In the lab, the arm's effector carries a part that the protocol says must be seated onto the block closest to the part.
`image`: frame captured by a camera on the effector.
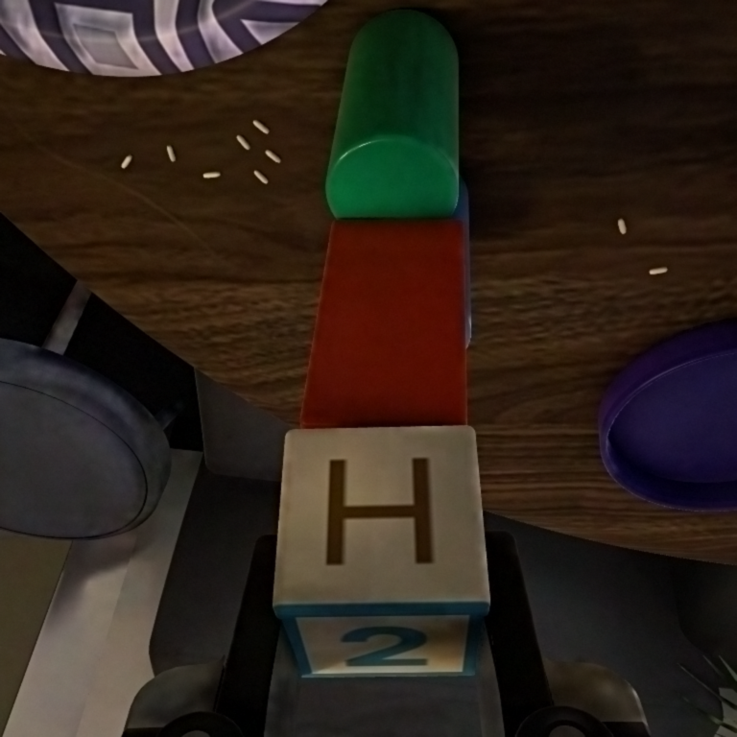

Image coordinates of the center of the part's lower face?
[382, 472]
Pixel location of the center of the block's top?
[385, 473]
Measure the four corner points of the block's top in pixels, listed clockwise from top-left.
[297, 421], [468, 424], [463, 520], [314, 516]
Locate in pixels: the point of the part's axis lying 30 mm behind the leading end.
[384, 643]
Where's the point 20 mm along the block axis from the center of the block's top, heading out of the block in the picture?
[379, 569]
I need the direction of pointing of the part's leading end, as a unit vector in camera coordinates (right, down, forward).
[0.00, -0.79, 0.61]
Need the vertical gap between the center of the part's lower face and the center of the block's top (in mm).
6.2 mm
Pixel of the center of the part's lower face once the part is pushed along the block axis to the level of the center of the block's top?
[384, 444]
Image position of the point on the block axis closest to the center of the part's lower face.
[383, 501]
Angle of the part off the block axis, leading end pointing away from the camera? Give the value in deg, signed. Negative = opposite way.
-5
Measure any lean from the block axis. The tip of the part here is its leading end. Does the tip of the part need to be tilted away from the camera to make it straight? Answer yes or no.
yes
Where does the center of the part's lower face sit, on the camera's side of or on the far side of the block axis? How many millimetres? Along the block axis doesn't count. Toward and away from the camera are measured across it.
camera's side, 8.7 mm
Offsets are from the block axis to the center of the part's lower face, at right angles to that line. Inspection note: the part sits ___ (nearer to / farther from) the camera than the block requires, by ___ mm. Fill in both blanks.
Nearer to, 8.7 mm
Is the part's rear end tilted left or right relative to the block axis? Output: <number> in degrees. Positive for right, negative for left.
4
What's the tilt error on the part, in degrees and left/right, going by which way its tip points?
4° left
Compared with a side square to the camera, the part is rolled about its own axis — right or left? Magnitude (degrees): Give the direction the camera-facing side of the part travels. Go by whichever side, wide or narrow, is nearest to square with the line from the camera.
left, 2 deg
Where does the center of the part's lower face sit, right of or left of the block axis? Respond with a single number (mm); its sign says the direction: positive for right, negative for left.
-0.5
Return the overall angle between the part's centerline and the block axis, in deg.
7 deg
